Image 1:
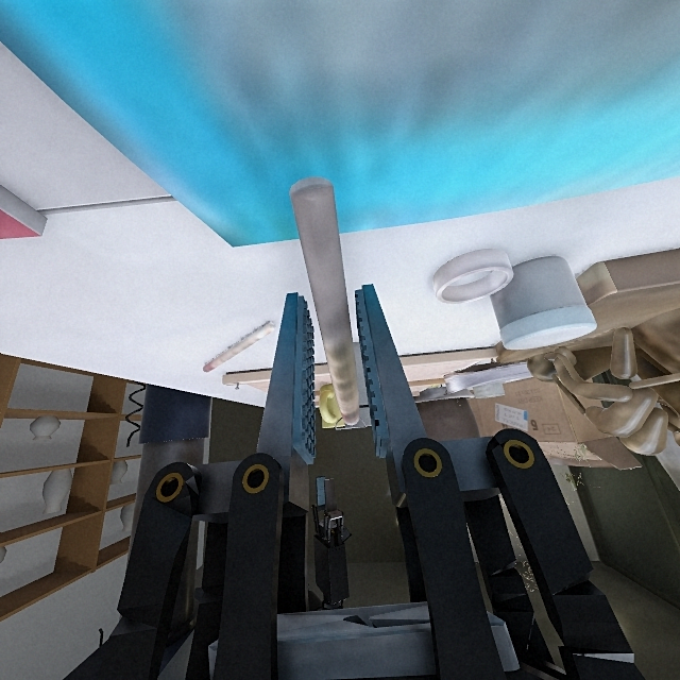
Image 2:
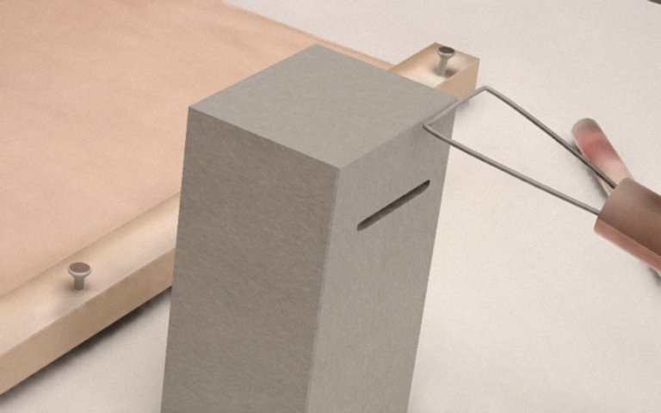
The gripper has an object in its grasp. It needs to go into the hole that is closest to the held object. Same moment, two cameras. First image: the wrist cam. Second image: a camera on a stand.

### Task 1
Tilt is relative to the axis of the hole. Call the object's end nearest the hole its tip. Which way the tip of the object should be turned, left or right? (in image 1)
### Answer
It should be turned to the left.
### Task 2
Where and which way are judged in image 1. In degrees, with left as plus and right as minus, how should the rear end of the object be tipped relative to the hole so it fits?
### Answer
-3°
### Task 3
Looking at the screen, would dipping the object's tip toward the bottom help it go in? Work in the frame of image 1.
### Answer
No
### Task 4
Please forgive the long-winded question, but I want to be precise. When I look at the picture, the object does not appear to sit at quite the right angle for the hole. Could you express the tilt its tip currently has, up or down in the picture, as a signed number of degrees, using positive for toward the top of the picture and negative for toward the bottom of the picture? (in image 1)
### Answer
-12°
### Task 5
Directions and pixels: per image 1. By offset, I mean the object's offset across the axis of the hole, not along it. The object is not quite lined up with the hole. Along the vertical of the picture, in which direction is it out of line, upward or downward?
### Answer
Downward
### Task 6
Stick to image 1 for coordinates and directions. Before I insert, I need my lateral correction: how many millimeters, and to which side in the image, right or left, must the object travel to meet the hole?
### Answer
19.2 mm, right
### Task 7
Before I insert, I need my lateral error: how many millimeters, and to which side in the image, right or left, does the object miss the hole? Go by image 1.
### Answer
19.2 mm, left
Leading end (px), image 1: (351, 427)
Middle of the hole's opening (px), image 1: (366, 406)
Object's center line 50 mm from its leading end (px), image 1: (349, 417)
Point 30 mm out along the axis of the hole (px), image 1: (368, 403)
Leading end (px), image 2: (450, 104)
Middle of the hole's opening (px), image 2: (394, 205)
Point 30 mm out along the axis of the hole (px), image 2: (490, 245)
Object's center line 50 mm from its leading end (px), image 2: (606, 197)
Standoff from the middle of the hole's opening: 1.4 mm
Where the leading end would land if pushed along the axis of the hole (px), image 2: (445, 102)
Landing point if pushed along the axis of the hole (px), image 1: (351, 427)
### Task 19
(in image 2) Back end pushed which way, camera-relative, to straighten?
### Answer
Toward the camera.
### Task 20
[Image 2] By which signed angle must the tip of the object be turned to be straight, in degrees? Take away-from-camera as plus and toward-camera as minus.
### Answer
+8°
